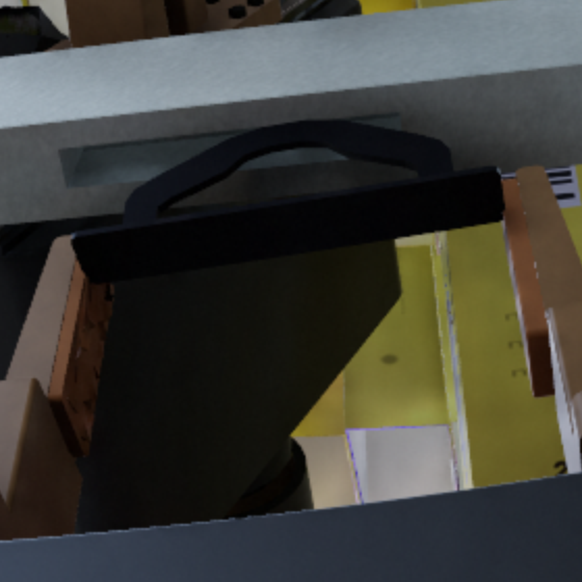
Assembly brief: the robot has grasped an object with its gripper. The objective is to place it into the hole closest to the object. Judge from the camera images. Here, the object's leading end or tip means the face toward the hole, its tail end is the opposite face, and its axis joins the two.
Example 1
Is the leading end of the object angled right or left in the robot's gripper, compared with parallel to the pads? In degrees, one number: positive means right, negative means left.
0
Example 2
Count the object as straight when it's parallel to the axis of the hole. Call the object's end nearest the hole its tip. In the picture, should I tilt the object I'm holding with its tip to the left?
No
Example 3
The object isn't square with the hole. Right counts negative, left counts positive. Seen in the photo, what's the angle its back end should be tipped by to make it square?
4°
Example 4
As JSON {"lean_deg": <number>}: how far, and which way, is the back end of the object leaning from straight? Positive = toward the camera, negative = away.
{"lean_deg": -13}
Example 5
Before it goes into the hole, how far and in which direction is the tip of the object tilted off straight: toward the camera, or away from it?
13° toward the camera
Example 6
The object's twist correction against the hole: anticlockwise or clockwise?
The twist correction is clockwise.
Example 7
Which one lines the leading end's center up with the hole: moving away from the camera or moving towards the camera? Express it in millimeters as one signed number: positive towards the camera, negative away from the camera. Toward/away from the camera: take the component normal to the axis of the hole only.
-6.3
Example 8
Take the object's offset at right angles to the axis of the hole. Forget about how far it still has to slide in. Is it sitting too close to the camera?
Yes
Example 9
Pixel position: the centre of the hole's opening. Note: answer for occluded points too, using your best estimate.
[229, 151]
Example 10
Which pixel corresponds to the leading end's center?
[285, 126]
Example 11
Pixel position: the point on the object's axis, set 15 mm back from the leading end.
[286, 187]
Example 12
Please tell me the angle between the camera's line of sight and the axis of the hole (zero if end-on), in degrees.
25
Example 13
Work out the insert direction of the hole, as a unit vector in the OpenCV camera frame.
[0.00, -0.41, 0.91]
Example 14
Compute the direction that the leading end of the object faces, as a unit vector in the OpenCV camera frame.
[-0.04, -0.61, 0.79]
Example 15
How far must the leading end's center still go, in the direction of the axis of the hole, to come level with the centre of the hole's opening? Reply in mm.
1.2 mm
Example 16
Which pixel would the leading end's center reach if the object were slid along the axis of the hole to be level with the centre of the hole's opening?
[286, 123]
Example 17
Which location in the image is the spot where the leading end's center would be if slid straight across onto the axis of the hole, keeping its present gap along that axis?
[228, 154]
